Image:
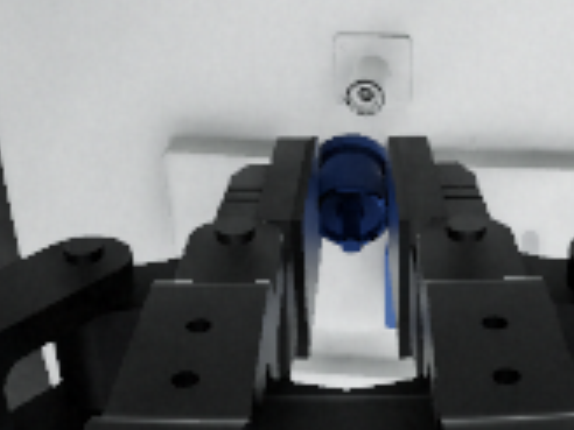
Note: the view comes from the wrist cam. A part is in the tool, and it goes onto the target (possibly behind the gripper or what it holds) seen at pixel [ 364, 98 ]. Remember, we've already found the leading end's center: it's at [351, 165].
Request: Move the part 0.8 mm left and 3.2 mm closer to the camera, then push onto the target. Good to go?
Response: No. That move goes the wrong way. Swing the part's tail end 8° left and 6° closer to the camera, pivoting on its leading end. Move the part 0.8 mm left and 3.2 mm farther from the camera. Then push it straight on.

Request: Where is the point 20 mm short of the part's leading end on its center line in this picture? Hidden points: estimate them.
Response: [350, 237]

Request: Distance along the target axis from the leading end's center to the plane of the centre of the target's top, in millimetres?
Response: 36.0 mm

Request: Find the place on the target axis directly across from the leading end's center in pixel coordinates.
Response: [342, 178]

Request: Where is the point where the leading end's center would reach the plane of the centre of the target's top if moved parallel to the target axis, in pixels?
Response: [372, 86]
